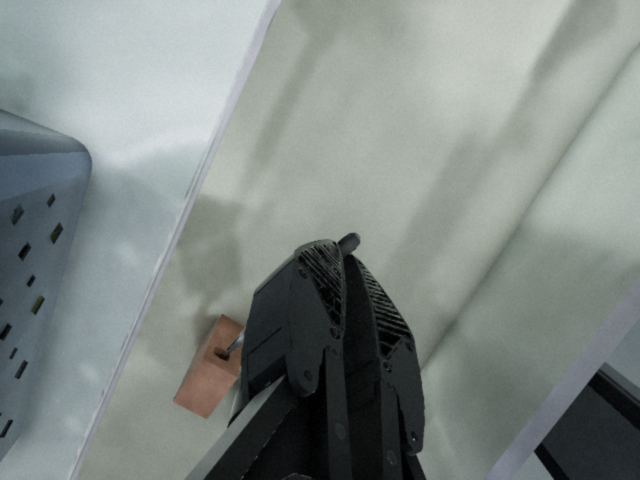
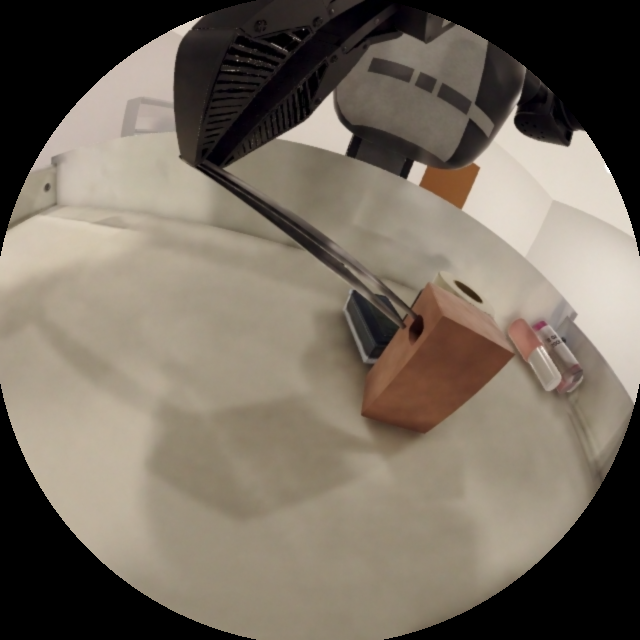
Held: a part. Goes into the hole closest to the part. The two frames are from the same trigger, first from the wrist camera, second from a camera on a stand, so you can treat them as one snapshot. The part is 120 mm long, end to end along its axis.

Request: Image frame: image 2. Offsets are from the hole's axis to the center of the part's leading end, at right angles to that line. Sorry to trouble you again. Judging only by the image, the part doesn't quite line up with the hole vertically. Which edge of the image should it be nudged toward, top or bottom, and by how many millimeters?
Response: Bottom, 1 mm

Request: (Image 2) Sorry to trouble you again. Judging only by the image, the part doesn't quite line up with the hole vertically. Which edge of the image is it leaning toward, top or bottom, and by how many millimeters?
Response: Top, 1 mm

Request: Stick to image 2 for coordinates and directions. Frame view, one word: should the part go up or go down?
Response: down

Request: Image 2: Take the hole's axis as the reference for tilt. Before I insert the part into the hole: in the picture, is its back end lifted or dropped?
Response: Lifted

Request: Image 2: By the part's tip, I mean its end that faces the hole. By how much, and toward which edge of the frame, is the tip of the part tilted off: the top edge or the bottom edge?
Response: 17° toward the bottom edge

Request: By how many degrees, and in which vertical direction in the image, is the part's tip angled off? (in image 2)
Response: 17° down

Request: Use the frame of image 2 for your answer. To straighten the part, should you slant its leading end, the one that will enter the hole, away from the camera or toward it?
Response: toward
